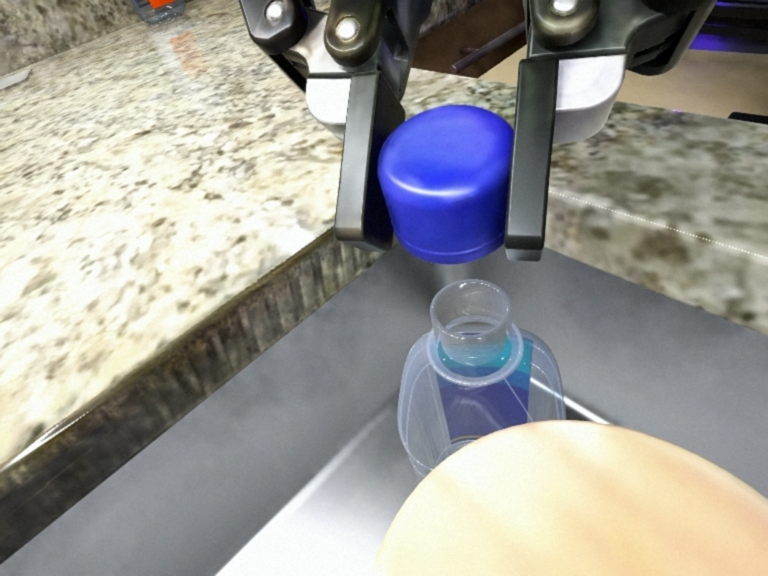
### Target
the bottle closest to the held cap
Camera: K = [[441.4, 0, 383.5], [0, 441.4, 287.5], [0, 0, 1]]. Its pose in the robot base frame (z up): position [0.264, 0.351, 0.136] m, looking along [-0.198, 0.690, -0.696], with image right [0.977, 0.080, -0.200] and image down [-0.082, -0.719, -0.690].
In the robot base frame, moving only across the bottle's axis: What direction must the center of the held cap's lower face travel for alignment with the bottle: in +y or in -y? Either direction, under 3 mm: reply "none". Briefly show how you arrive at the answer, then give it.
Move right ≈ 1.7 mm, along [1.00, 0.03, 0.00]
Move away from the camera ≈ 2.2 mm, along [-0.03, 1.00, 0.00]
y: 1.7 × 0.03 + 2.2 × 1.0 = 2.3 mm
Final answer: none

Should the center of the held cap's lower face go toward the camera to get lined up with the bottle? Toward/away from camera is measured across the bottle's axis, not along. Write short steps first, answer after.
Lower end at [454, 213], bottle at [470, 307]
Gap along the axis ≈ 38.4 mm
Pushed straight on, it lands at [465, 313]
Its miss has a component of 5.4 px toward the camera
Scale that way ≈ 2.42 px/mm
Offset = 5.4 / 2.42 = 2.2 mm
Final answer: no

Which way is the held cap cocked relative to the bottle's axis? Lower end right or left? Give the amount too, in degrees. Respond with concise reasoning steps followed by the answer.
Lower end at [454, 213]
20 mm back along its center line: [445, 151]
If it were straight, that would be at [446, 140]
The difference has a component of 1.9 px left
At about 4.7 px/mm, that's 1.9 / 4.7 = 0.4 mm
Its top leans asin(0.4 / 20) = 1° that way, so its lower end points right
Final answer: right, 1°

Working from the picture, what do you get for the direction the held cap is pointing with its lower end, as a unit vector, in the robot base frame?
[0.02, 0.21, -0.98]

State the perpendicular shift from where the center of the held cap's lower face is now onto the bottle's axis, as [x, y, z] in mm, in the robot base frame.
[1.6, 2.3, 0.0]

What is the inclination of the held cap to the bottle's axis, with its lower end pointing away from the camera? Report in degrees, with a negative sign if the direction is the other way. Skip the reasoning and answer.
12

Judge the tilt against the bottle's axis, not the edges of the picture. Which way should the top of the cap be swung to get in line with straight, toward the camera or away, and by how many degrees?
Away from the camera, 12°
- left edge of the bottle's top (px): [429, 311]
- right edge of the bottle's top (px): [511, 303]
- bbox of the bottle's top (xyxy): [430, 279, 511, 339]
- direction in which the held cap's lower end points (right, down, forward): [0.23, 0.52, 0.82]
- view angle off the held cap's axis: 41°
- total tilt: 12°
